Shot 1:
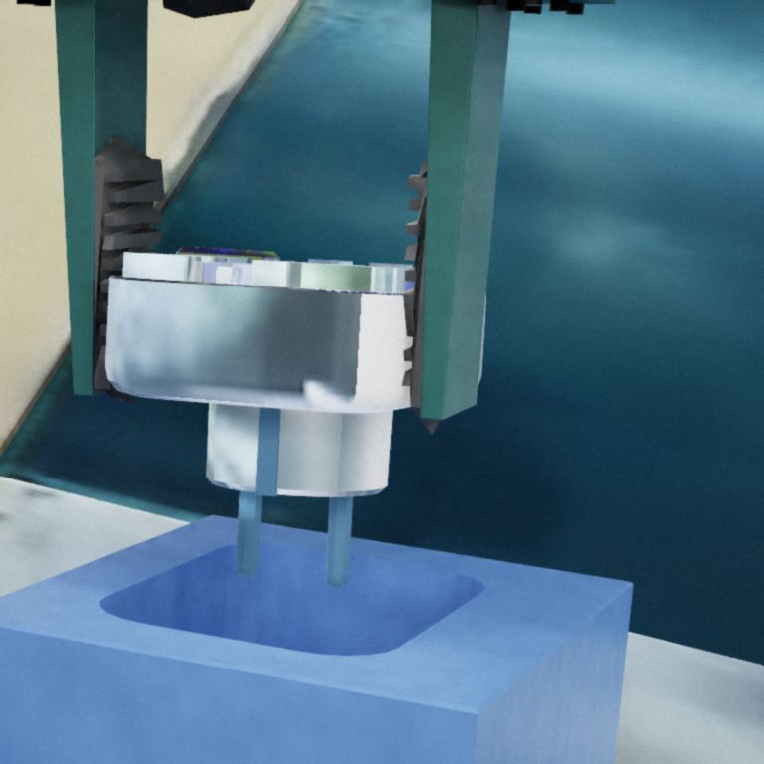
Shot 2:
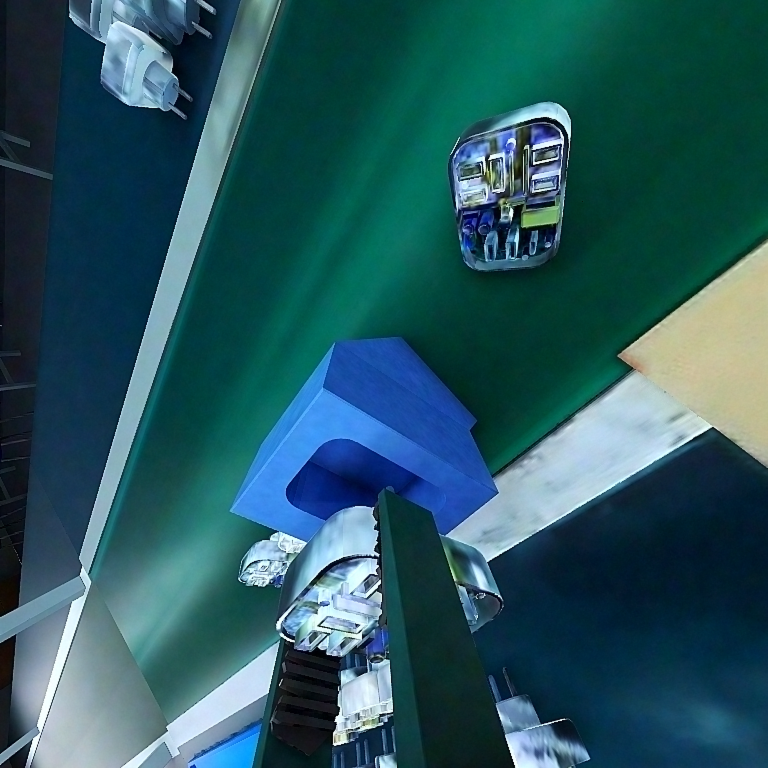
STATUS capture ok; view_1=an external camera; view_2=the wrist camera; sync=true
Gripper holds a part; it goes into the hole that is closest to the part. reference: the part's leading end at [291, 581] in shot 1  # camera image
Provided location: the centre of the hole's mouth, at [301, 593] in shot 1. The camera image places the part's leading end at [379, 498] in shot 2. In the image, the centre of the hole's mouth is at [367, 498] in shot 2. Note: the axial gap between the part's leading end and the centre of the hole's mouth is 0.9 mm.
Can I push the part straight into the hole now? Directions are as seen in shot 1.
Not yet. Tilt the part's back end 4° toward the camera, pivoting on its leading end. Move the part 2 mm right and 6 mm toward the camera. Then push it straight in.
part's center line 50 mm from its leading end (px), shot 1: [305, 330]
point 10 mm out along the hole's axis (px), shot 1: [306, 544]
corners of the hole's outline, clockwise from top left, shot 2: [333, 429], [456, 497], [392, 550], [276, 499]
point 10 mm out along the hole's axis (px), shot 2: [367, 513]
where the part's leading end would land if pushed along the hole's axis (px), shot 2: [379, 497]
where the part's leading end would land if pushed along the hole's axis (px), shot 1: [290, 585]
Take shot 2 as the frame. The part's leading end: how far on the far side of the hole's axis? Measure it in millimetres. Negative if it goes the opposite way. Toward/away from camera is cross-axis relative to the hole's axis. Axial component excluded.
0
